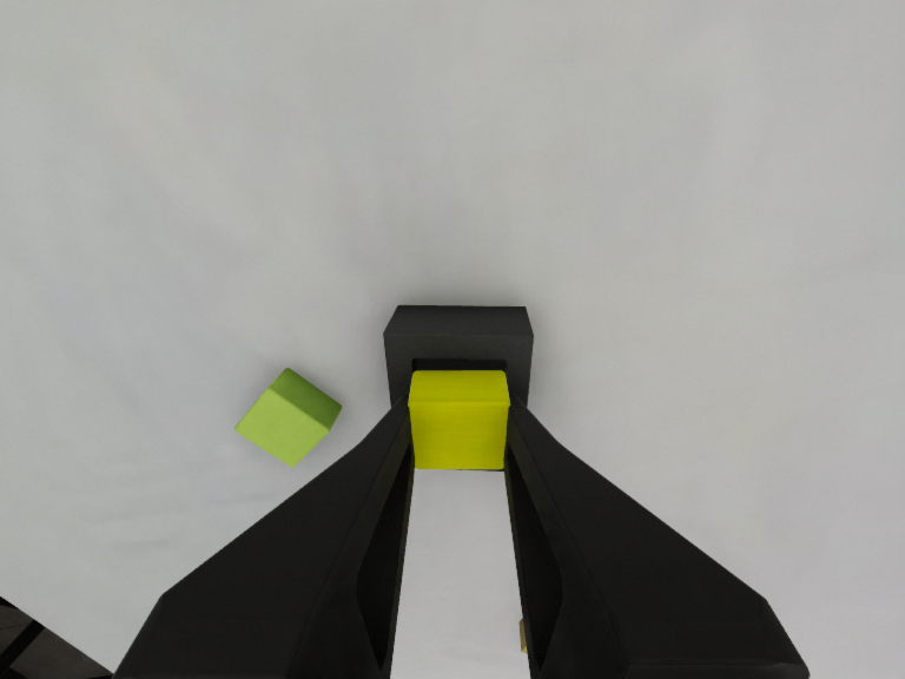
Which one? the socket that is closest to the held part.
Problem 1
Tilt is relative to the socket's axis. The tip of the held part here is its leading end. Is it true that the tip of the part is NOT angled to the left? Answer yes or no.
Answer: no
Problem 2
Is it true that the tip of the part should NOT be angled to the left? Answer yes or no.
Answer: yes
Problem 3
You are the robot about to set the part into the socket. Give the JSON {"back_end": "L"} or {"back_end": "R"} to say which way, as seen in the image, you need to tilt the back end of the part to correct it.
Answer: {"back_end": "L"}
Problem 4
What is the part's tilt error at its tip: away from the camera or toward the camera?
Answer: The tip is off by 7° toward the camera.
